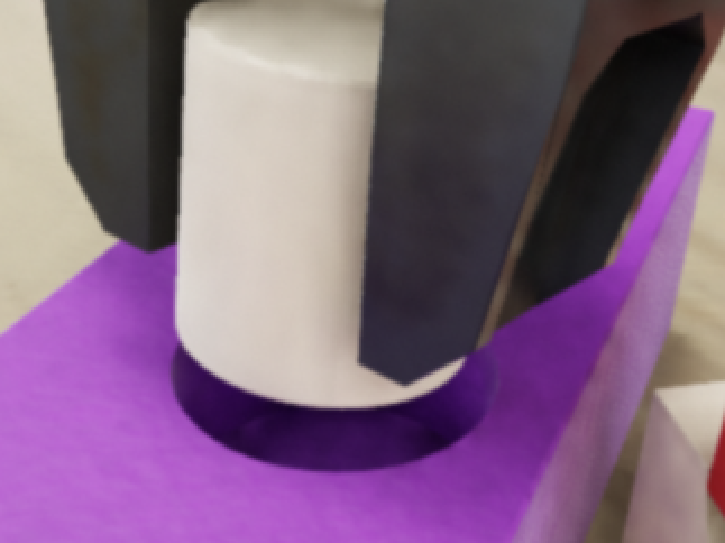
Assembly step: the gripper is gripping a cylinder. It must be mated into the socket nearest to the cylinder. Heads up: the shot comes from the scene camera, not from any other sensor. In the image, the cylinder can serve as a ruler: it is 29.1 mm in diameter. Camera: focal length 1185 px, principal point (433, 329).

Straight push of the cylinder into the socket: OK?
Not yet. Swing the cylinder's tail end 5° left and 5° toward the camera, pivoting on its lower end. Then slide it straight in.

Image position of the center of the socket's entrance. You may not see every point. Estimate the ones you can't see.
(337, 364)

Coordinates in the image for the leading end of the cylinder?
(323, 331)

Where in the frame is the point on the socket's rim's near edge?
(336, 472)

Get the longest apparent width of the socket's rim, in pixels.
329

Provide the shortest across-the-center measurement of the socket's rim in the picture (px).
193

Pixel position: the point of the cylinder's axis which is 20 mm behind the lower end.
(343, 143)

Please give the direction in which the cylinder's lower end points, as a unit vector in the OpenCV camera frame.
[-0.14, 0.87, 0.48]

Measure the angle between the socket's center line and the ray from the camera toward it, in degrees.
54

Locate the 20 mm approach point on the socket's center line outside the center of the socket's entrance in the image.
(340, 192)

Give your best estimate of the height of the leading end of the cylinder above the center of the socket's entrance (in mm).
4.9

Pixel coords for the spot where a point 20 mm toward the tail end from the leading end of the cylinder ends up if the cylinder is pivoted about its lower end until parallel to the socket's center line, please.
(325, 149)

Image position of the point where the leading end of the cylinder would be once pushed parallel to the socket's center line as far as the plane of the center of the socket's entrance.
(323, 371)
